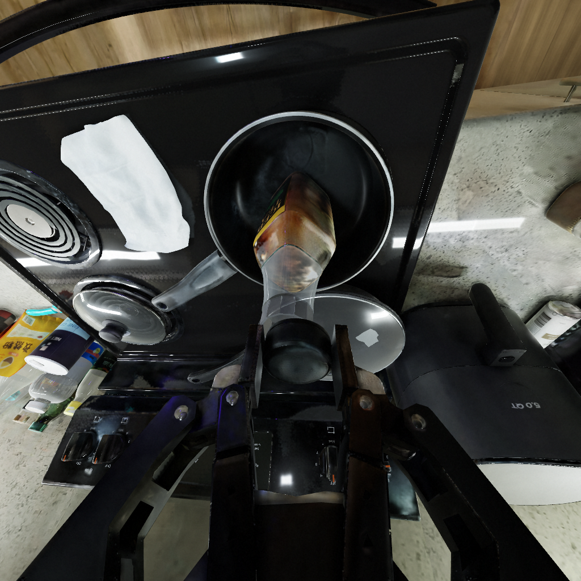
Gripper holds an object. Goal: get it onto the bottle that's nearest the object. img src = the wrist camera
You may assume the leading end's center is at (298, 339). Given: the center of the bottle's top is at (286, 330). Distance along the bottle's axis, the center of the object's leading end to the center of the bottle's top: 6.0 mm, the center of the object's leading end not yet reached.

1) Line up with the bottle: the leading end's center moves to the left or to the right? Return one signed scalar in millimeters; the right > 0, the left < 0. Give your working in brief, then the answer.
Leading end at (298, 339), bottle at (286, 330)
Gap along the axis ≈ 6.0 mm
Pushed straight on, it lands at (298, 331)
Its miss has a component of 12.7 px to the right
Scale that way ≈ 1.57 px/mm
Offset = 12.7 / 1.57 = 8.1 mm
So: -8.1
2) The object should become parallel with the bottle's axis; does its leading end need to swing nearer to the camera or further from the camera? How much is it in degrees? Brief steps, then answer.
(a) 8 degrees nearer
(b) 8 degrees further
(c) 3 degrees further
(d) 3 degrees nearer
If it were straight, the object would be seen about 56° from end-on
It's seen about 48° from end-on
Its tail end leans 56 - 48 = 8° nearer to the camera, so its leading end points further from the camera
So: a
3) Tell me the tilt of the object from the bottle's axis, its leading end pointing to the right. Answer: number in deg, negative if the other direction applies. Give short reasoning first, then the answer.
Leading end at (298, 339)
10 mm back along its center line: (297, 352)
If it were straight, that would be at (297, 353)
The difference has a component of 0.1 px to the right
At about 1.71 px/mm, that's 0.1 / 1.71 = 0.1 mm
Its tail end leans asin(0.1 / 10) = 1° that way, so its leading end points to the left
So: -1
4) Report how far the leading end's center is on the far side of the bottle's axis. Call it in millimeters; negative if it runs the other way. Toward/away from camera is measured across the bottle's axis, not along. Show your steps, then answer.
Leading end at (298, 339), bottle at (286, 330)
Gap along the axis ≈ 6.0 mm
Pushed straight on, it lands at (298, 331)
Its miss has a component of 0.4 px nearer to the camera
Scale that way ≈ 0.94 px/mm
Offset = 0.4 / 0.94 = 0.4 mm
So: -0.4
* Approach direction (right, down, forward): [0.07, -0.69, 0.72]
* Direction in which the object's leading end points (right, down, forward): [0.06, -0.59, 0.81]
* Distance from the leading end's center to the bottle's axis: 8.1 mm
